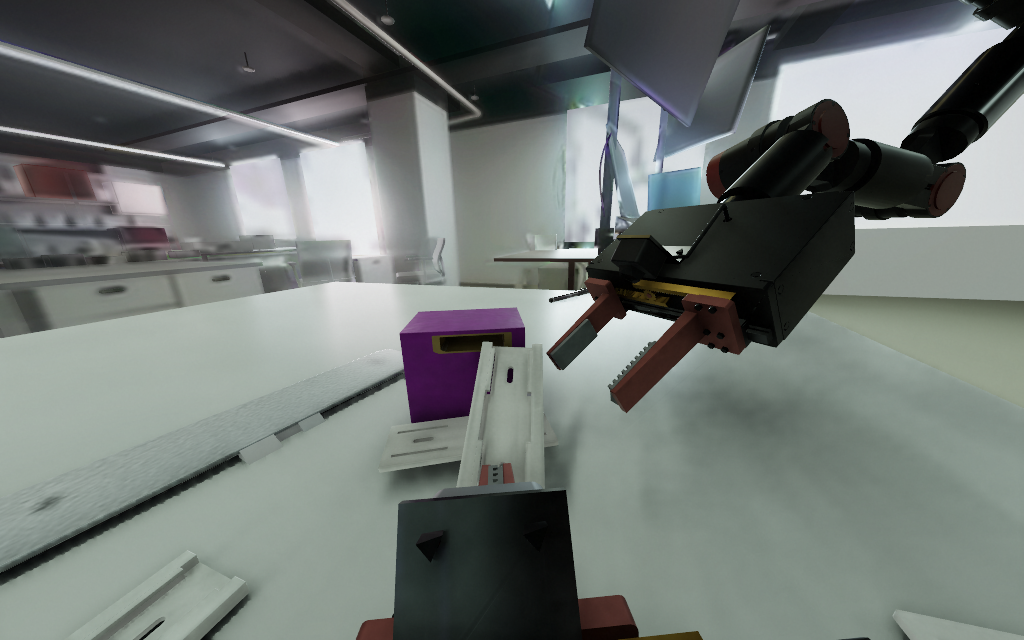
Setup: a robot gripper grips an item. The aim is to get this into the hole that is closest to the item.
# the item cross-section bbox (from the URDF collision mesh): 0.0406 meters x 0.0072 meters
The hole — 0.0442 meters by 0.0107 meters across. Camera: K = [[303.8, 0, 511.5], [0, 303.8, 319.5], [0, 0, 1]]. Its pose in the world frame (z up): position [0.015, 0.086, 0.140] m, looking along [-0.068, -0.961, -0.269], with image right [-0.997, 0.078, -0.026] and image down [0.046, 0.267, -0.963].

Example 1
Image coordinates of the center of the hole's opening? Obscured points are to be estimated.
[472, 343]
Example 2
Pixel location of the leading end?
[512, 345]
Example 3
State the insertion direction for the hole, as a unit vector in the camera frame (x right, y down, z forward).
[-0.08, -0.27, 0.96]
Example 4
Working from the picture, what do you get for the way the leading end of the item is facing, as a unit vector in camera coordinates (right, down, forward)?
[0.06, -0.68, 0.73]
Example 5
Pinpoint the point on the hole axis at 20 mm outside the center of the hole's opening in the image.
[471, 353]
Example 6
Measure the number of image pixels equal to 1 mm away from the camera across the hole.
1.4
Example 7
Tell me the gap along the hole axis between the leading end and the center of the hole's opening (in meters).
0.005 m
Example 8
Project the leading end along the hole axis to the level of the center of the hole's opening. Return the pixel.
[511, 343]
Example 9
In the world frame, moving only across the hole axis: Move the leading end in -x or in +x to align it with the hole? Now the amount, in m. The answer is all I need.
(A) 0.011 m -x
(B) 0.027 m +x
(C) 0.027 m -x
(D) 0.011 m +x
B
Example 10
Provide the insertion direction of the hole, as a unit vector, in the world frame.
[0.00, -1.00, 0.00]
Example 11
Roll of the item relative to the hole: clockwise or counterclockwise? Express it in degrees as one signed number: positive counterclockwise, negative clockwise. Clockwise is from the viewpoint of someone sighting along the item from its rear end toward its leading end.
-1
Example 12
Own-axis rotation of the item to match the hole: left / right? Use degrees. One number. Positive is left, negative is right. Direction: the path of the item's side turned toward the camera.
1
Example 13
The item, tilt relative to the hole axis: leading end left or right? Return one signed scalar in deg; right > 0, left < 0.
8
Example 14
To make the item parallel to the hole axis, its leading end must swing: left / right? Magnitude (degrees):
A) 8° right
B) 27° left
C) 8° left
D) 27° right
C
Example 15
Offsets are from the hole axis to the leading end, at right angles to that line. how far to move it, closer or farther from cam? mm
closer, 2 mm
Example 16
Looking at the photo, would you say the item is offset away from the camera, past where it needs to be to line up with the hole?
Yes
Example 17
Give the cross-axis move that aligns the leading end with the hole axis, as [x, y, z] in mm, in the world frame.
[27.2, 0.0, 1.7]
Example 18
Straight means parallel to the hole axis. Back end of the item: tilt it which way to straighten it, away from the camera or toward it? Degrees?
Toward the camera, 27°
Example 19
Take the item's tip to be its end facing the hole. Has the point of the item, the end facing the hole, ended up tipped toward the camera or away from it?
Toward the camera
